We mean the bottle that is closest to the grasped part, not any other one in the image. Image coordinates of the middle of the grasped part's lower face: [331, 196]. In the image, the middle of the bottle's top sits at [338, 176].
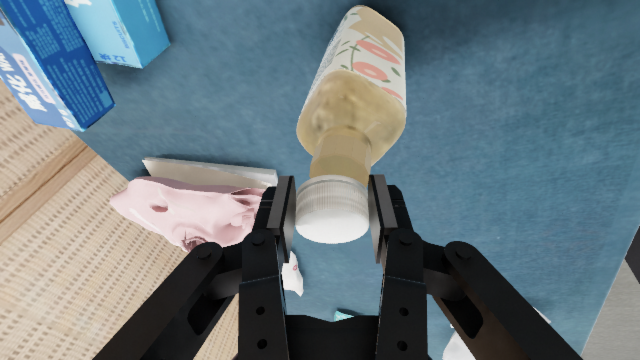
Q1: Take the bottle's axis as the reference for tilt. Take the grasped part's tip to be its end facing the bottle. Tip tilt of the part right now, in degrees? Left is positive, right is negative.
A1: +10°

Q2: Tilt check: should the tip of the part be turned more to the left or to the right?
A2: right

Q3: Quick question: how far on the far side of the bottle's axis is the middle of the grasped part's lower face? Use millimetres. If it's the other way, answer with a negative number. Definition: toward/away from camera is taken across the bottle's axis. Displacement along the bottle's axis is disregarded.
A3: 7.2

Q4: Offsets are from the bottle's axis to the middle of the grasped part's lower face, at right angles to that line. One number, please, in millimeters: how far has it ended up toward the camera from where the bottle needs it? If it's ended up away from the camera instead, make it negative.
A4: -7.2 mm

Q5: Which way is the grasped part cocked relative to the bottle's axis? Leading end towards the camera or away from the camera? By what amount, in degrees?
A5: 6 degrees towards

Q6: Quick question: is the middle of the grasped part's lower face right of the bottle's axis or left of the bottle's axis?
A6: Left

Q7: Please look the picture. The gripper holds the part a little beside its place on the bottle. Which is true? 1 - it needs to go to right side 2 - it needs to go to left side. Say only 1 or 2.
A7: 1
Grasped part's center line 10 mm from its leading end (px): [331, 213]
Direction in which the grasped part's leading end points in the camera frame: [0.02, -0.79, 0.61]
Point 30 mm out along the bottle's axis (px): [329, 221]
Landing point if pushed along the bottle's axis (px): [334, 185]
